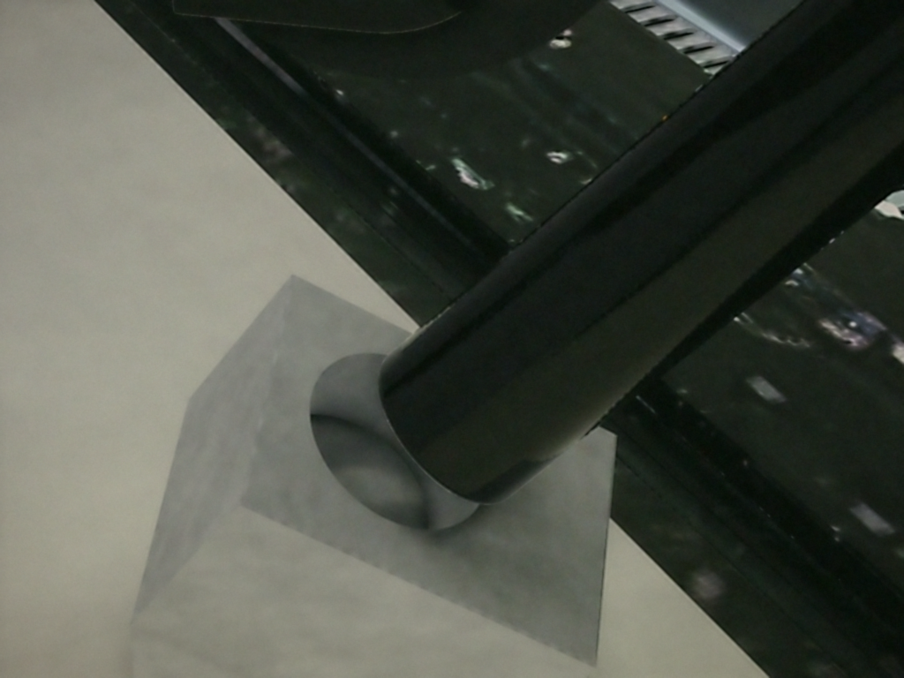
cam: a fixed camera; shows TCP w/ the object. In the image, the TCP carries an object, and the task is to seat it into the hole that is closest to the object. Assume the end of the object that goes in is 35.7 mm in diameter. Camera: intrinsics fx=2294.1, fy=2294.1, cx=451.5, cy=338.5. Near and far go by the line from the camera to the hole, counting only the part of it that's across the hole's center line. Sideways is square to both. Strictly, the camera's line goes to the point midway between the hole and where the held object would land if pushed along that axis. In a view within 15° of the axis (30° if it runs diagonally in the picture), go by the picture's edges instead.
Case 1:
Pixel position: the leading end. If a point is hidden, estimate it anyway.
x=442, y=431
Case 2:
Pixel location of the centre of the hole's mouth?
x=400, y=439
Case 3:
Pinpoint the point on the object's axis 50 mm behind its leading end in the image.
x=630, y=275
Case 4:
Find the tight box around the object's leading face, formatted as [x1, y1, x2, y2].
[373, 355, 508, 508]
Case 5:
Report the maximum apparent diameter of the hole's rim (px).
206 px
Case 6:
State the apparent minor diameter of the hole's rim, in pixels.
143 px
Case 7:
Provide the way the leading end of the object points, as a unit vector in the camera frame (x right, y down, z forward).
[-0.68, 0.58, 0.44]
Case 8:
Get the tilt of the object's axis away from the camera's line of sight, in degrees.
62.0°
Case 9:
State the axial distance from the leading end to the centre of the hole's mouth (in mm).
6.5 mm
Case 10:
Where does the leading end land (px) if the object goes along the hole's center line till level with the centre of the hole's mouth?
x=424, y=448
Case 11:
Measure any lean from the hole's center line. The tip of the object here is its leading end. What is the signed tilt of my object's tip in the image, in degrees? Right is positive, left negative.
-5.3°
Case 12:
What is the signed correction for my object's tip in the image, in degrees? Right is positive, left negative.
5.3°
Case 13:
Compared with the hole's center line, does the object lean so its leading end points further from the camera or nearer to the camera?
Nearer
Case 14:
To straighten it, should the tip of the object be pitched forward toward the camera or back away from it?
The tip should be pitched back away from the camera.
